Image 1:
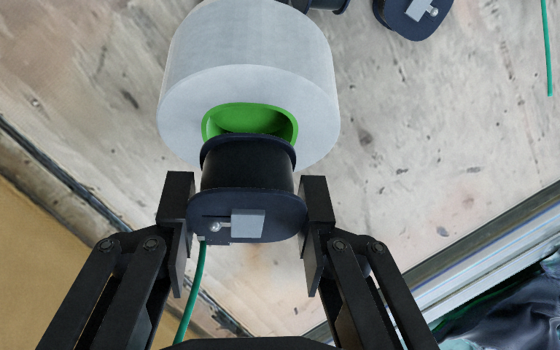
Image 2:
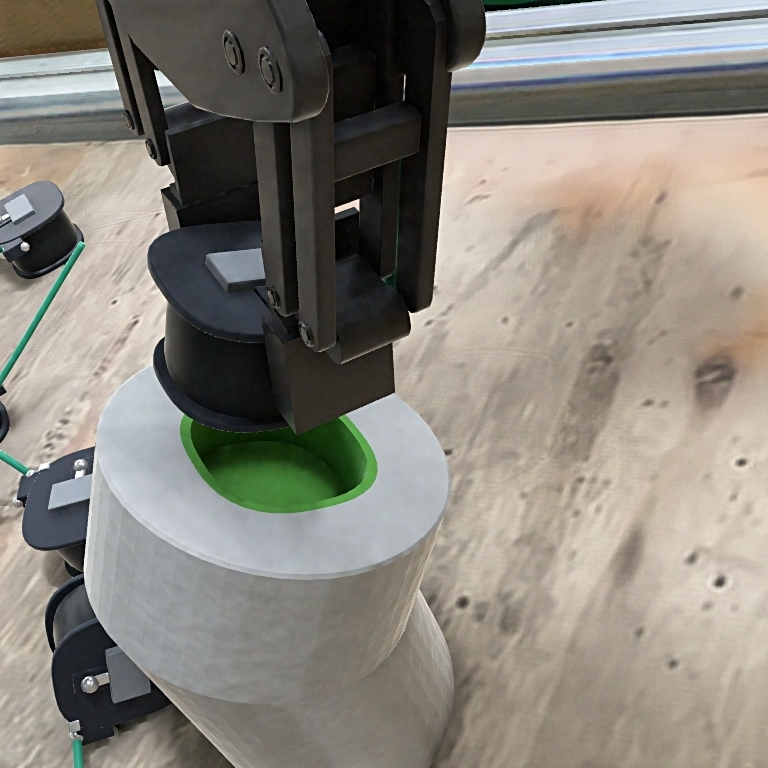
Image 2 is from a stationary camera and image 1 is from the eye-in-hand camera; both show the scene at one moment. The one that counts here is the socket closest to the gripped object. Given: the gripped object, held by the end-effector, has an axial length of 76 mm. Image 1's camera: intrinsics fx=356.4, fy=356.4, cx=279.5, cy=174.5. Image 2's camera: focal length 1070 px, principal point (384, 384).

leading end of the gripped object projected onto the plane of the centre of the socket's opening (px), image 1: (249, 117)
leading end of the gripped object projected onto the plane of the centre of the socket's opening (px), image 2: (230, 456)
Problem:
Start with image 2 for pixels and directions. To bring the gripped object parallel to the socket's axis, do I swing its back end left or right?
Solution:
right
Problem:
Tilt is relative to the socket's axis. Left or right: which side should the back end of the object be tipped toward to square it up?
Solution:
Right
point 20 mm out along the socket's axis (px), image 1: (248, 180)
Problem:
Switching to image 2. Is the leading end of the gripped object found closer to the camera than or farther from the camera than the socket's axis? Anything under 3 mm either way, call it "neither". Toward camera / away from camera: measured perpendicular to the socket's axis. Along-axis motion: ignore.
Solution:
closer
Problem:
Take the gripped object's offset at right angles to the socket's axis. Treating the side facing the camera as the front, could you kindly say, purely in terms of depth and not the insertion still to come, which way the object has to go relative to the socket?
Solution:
Toward the back
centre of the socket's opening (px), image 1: (249, 135)
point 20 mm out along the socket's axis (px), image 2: (298, 362)
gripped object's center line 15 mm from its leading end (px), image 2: (256, 305)
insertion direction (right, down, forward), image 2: [-0.22, 0.80, 0.56]
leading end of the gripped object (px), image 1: (248, 161)
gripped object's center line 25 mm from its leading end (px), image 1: (246, 232)
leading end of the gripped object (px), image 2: (245, 376)
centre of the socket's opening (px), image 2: (279, 445)
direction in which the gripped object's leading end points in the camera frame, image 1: [-0.03, -0.85, 0.53]
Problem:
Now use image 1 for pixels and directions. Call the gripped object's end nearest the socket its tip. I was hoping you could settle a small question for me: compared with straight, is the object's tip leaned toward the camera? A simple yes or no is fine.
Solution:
No
